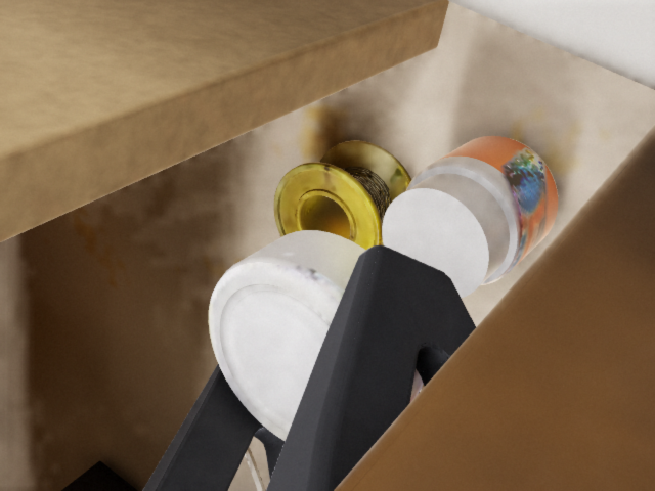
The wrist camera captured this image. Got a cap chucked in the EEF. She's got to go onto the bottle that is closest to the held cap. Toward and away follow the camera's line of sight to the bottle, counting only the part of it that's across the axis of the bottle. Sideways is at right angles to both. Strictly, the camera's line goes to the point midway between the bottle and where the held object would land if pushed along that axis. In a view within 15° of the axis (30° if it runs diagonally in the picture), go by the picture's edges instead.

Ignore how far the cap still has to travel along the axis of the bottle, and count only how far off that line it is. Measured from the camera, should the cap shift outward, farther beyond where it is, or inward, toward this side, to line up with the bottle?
Outward
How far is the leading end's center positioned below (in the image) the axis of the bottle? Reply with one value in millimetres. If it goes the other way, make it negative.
-0.4
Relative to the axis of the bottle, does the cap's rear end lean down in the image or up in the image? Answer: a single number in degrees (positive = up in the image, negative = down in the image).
0
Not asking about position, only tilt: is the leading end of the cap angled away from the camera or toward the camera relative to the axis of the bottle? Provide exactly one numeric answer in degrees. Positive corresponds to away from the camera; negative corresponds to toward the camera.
-1
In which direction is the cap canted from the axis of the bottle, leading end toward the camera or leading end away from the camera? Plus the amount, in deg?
toward, 1°
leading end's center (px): x=337, y=325
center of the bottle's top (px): x=433, y=245
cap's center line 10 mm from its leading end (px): x=299, y=358
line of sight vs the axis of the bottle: 36°
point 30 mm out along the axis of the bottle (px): x=356, y=311
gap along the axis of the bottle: 44.3 mm
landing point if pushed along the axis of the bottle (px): x=458, y=221
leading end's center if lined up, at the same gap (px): x=310, y=351
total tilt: 1°
